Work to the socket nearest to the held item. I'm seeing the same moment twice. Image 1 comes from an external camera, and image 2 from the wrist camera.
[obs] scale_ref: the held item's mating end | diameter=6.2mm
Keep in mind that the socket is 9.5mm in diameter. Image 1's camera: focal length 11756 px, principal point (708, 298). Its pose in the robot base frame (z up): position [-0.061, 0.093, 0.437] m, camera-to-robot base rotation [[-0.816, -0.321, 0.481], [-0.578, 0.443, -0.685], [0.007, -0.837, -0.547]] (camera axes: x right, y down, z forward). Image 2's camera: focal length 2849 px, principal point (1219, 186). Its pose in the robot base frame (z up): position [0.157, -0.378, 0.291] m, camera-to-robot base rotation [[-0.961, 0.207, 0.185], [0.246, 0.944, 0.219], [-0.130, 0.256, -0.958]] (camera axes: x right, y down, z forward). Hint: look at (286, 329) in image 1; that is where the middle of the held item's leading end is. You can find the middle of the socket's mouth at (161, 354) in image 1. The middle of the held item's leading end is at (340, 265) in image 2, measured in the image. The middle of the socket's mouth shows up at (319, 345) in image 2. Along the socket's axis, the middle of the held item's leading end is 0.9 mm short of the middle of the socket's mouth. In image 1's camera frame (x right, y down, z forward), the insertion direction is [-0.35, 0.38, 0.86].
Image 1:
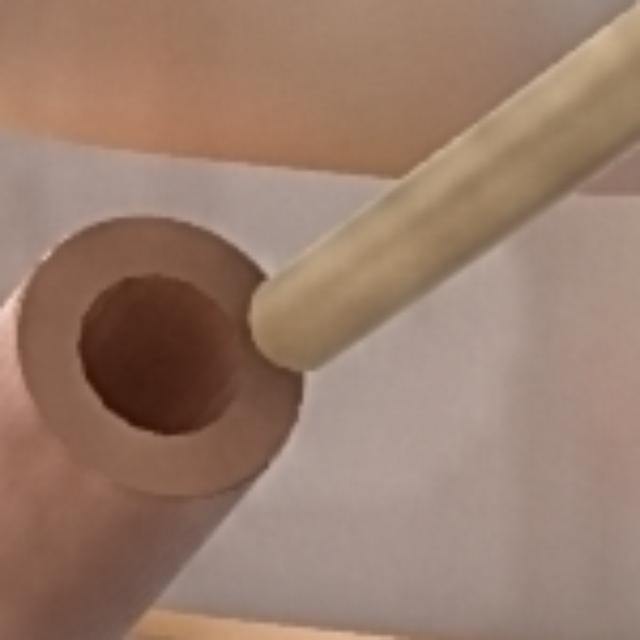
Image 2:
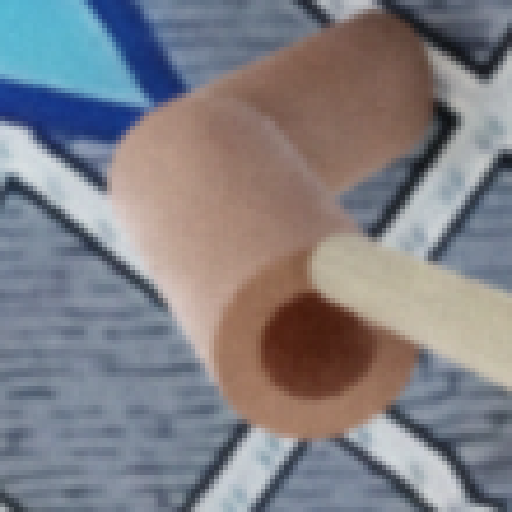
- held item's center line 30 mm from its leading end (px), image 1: (557, 134)
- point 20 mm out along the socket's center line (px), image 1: (275, 213)
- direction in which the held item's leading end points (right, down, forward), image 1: [-0.51, 0.35, 0.79]
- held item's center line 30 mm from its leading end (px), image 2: (477, 326)
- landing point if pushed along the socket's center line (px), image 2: (337, 262)
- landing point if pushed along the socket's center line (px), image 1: (281, 335)
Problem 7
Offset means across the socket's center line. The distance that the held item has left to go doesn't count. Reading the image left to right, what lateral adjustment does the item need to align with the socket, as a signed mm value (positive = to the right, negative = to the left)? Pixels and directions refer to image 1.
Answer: -6.9 mm
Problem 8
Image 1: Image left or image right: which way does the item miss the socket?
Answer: Image right
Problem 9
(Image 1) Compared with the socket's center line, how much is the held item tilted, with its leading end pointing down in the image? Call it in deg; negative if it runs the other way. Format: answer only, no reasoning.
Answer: 0
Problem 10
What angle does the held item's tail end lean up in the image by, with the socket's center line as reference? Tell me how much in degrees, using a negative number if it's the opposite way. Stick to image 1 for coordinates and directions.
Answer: 0
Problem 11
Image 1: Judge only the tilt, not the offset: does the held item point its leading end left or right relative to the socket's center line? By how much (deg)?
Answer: left, 11°
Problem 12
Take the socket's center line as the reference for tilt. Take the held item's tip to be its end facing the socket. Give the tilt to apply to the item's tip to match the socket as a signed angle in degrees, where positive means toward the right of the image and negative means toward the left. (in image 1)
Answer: +11°
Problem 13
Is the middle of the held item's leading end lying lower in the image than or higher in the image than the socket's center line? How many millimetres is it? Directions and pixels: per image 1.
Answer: higher, 2.2 mm
